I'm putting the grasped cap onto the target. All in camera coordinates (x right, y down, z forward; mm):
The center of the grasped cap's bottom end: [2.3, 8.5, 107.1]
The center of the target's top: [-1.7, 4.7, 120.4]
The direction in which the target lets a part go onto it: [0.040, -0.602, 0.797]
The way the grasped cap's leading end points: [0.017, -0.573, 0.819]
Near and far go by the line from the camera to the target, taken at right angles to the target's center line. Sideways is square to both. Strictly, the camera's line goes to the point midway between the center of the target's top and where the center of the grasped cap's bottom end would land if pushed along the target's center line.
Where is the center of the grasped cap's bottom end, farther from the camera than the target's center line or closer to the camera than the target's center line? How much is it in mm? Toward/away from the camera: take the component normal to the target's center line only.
closer, 5 mm
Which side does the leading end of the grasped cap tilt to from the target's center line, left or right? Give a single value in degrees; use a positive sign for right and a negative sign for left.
-1
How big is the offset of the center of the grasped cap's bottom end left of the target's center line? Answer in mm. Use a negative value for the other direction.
-4
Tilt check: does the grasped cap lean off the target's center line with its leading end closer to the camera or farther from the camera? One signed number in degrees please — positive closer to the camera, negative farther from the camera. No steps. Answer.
-2
